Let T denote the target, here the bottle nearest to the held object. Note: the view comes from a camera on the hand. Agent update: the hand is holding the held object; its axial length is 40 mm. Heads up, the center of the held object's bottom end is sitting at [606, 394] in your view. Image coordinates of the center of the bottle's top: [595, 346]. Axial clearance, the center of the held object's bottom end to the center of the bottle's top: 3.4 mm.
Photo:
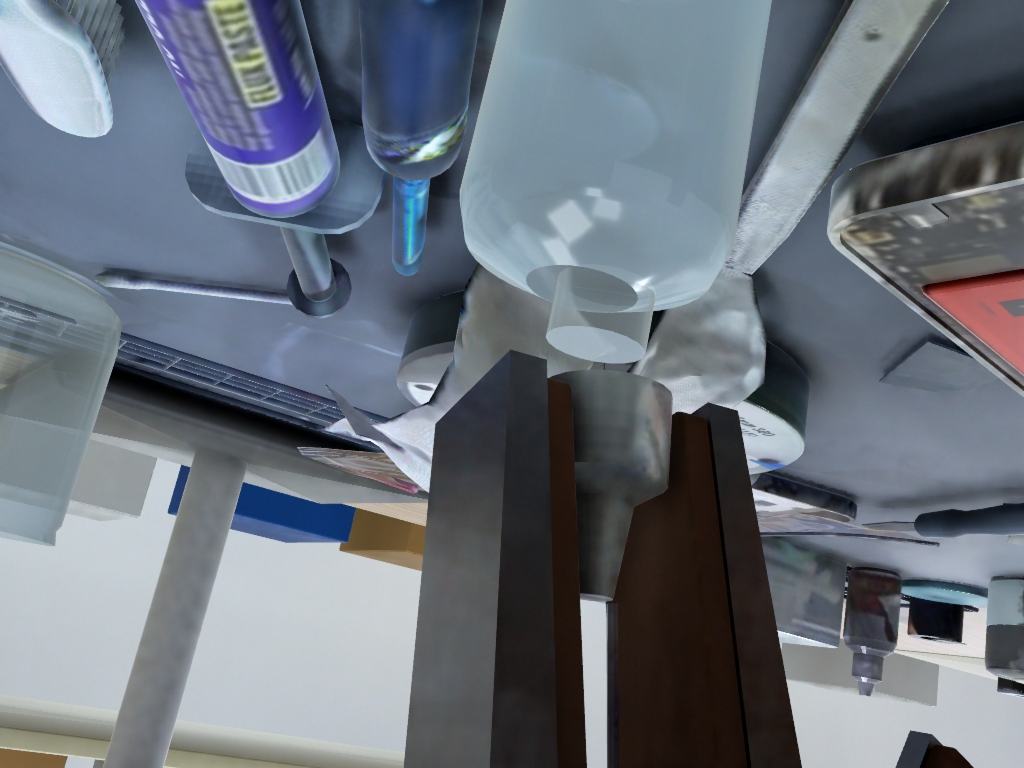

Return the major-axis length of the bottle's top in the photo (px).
101 px

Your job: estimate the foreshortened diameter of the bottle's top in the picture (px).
33 px

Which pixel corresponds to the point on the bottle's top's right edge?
[646, 354]

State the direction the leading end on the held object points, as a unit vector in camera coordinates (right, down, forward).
[0.11, -0.93, 0.35]

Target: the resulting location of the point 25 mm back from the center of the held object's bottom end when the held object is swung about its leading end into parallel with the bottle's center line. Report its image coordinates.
[561, 653]

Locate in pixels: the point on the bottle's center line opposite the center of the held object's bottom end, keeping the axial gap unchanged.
[589, 379]

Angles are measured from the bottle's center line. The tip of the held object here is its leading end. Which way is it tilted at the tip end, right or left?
left

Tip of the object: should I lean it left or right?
Right.

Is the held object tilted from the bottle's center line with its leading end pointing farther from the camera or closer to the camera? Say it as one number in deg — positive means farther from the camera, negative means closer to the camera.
4

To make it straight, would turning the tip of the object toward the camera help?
Yes

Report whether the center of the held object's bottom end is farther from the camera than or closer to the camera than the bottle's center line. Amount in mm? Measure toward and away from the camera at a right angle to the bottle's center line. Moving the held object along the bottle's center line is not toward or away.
Farther, 3.8 mm

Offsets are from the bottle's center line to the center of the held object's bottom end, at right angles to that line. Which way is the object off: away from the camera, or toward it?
away
